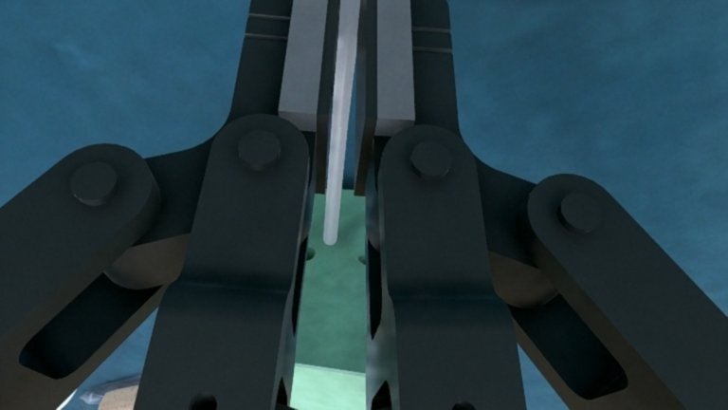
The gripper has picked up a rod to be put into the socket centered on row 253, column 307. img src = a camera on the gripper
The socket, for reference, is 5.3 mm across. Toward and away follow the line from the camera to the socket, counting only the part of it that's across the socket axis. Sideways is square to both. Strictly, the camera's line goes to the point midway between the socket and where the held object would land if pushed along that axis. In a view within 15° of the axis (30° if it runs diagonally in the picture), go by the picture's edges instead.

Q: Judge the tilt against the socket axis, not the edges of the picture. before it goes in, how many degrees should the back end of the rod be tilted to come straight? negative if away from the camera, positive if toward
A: -13.2°
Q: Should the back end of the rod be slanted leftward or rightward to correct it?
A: It should be slanted leftward.
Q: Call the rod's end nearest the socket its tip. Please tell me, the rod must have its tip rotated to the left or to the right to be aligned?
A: To the right.
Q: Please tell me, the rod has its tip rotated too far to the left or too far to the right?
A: Too far to the left.
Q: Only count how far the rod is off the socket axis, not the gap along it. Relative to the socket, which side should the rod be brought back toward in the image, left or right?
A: Left
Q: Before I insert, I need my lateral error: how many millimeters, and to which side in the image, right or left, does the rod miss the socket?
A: 9 mm, right
